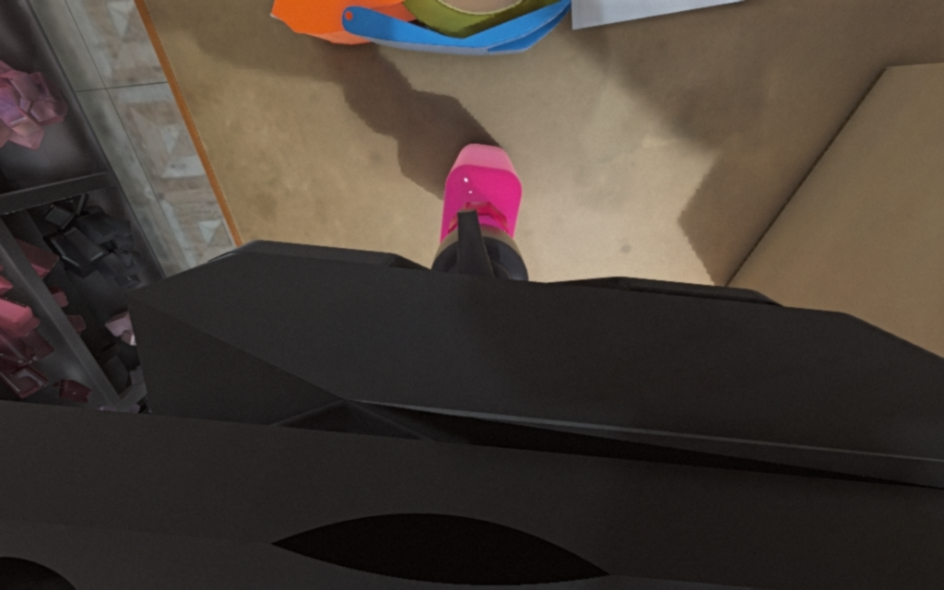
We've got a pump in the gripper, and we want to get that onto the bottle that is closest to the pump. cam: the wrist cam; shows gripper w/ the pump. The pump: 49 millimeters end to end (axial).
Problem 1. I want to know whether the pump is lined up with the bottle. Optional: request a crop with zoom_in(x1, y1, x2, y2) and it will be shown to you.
zoom_in(390, 160, 560, 330)
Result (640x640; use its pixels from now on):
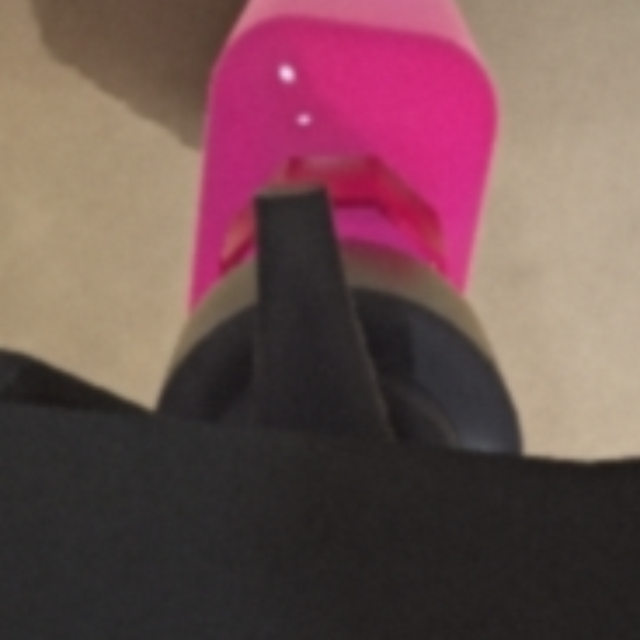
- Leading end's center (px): (332, 402)
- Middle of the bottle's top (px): (334, 307)
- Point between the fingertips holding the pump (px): (338, 541)
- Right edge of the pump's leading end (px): (499, 408)
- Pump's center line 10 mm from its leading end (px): (333, 433)
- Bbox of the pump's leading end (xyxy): [166, 236, 499, 554]
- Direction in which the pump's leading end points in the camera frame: [0.00, -0.38, 0.93]
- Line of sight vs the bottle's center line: 20 degrees
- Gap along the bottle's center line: 29 mm
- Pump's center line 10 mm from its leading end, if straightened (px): (330, 443)
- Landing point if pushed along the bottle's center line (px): (336, 308)
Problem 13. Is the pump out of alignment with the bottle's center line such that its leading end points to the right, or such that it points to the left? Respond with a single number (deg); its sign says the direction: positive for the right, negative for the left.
-1
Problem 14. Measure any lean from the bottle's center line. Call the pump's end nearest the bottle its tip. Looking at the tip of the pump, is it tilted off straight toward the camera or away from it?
Away
